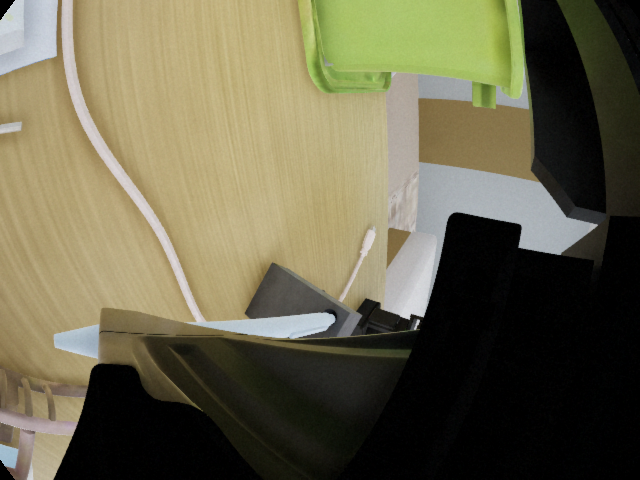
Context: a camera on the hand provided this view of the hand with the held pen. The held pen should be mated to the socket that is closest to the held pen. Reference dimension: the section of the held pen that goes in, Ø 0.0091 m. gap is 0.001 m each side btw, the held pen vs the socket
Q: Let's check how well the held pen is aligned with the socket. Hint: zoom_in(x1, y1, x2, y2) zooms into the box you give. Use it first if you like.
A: zoom_in(280, 250, 380, 350)
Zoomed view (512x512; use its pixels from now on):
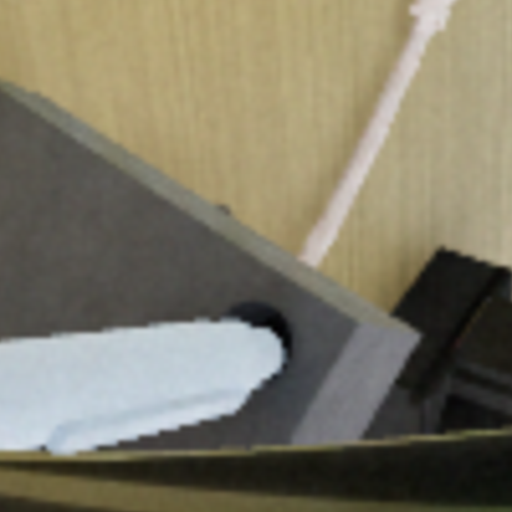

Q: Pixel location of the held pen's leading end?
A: (259, 353)

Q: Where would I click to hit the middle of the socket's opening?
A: (250, 344)

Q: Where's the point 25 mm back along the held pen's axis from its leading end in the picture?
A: (165, 370)

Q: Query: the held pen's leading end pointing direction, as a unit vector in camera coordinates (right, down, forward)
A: [0.44, 0.19, 0.88]

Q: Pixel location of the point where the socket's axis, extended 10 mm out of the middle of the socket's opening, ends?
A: (215, 339)

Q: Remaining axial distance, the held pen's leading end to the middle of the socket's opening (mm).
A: 2 mm

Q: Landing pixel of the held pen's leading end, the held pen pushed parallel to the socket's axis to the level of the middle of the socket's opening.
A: (264, 353)

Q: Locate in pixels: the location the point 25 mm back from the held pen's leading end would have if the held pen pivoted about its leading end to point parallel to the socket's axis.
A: (162, 341)

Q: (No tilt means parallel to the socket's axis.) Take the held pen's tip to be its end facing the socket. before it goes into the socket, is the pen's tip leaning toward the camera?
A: no

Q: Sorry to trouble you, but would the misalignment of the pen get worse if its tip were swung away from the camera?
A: Yes

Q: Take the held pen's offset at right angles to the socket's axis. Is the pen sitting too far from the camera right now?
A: No

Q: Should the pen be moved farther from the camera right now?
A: Yes

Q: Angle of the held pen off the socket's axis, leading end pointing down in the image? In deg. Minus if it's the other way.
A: -7

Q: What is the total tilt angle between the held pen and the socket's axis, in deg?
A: 7
